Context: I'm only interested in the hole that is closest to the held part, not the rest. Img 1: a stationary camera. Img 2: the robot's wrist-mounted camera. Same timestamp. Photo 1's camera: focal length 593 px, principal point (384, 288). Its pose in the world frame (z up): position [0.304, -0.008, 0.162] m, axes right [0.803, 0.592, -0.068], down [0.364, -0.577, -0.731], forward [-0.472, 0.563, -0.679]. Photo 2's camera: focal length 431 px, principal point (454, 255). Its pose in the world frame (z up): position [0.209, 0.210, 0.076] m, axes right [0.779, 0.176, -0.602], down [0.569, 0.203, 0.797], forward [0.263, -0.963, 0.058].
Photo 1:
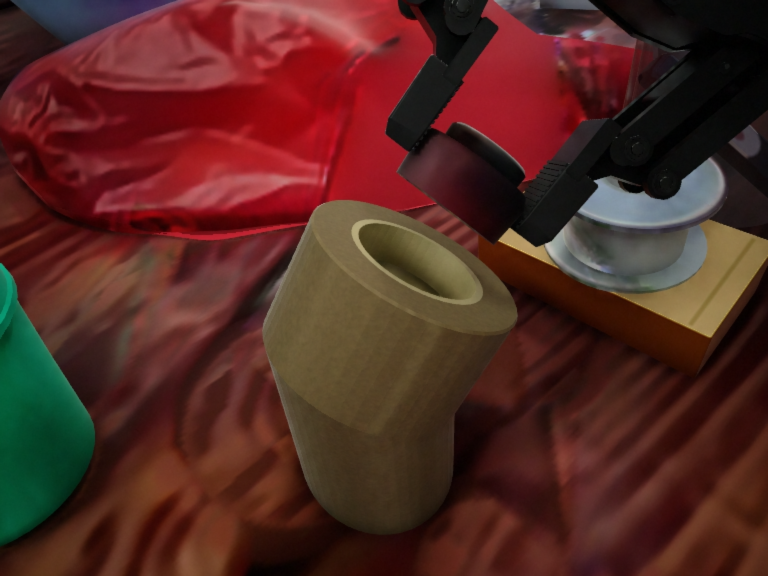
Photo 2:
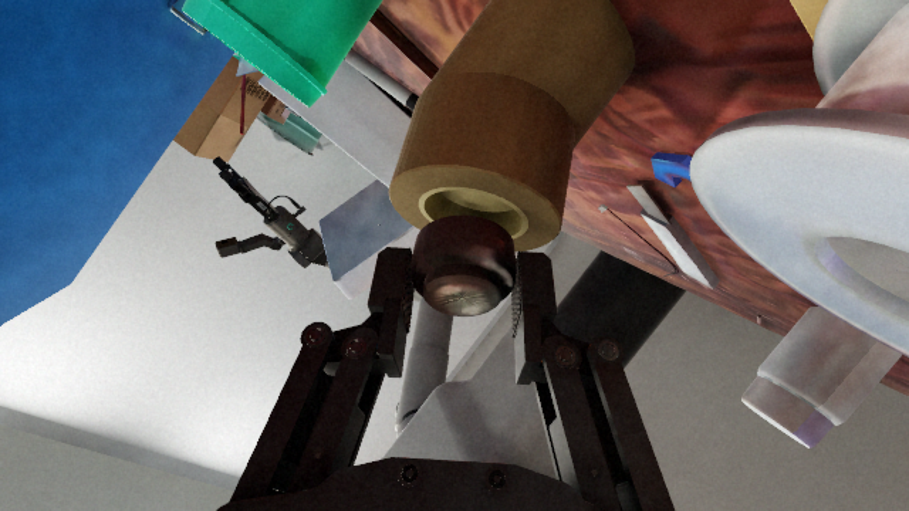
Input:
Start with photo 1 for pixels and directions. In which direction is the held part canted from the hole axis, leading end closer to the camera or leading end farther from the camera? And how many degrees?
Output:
Closer, 16°
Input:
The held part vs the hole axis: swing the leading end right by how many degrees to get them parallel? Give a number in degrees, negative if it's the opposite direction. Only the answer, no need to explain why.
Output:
8
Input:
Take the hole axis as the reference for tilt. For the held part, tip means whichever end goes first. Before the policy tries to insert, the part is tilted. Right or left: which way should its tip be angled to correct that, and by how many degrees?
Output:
Right, 8 degrees
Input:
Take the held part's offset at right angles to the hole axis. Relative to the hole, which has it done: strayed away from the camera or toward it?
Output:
away
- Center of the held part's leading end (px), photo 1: (444, 208)
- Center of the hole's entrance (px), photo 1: (418, 259)
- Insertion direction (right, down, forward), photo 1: [-0.43, 0.80, 0.42]
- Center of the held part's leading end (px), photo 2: (464, 247)
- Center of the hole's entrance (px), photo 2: (472, 216)
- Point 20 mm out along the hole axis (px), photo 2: (458, 276)
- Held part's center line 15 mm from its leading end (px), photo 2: (462, 292)
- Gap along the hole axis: 12.5 mm
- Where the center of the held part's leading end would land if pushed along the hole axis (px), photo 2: (473, 210)
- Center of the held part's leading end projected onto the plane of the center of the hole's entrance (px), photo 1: (420, 252)
